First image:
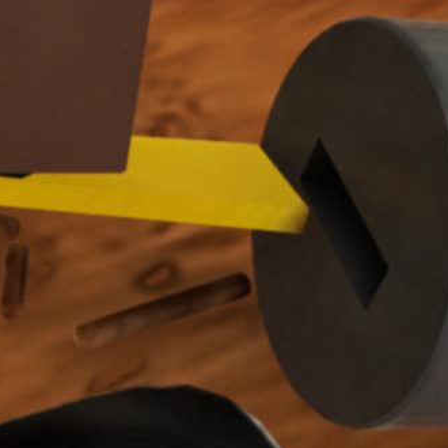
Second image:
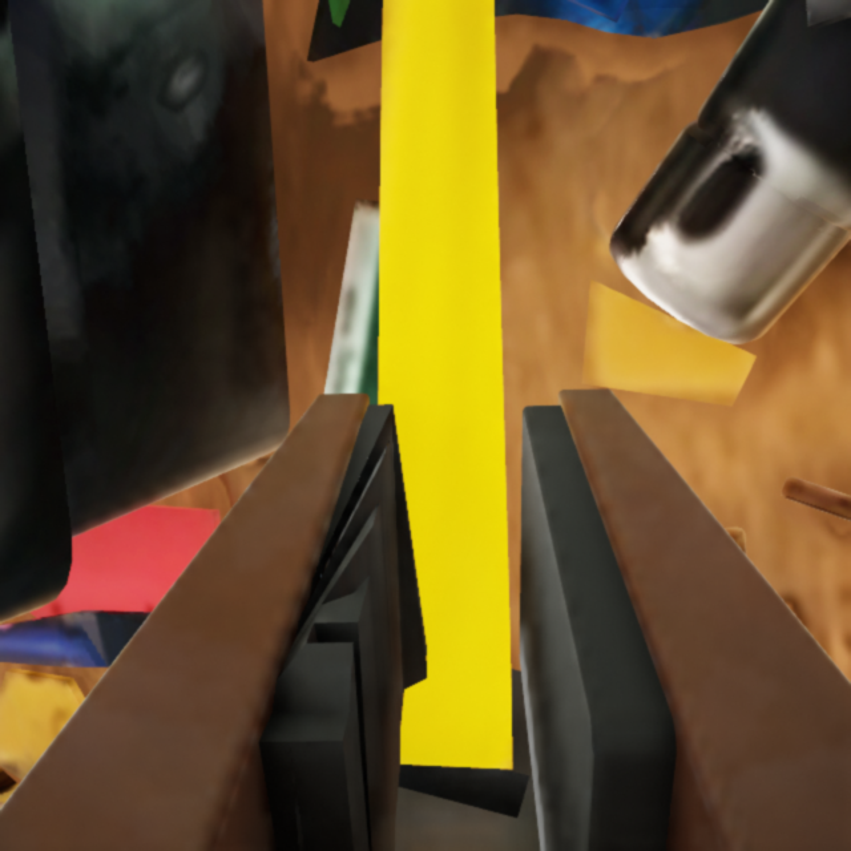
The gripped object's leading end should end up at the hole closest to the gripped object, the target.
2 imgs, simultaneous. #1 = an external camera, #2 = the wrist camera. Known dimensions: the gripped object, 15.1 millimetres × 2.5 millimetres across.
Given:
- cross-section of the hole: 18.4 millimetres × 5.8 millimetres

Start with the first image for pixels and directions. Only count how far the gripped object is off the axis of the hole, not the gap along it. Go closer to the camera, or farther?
Farther.
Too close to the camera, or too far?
Too close.
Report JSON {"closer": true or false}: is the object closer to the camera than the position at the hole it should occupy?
{"closer": true}
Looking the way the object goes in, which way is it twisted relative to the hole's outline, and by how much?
Counterclockwise, 18°
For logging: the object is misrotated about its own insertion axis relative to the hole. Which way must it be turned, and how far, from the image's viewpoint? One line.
clockwise 18 degrees
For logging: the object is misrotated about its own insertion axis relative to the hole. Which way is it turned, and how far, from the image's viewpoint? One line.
counterclockwise 18 degrees
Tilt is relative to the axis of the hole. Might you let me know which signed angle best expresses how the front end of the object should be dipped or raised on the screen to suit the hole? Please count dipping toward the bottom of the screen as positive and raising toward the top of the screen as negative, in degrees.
-2°
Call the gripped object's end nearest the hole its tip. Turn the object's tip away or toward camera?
away
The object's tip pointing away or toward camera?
toward
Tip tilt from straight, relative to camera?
4° toward the camera.
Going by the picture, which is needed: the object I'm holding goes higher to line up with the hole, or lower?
lower
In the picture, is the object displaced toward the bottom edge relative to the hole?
No
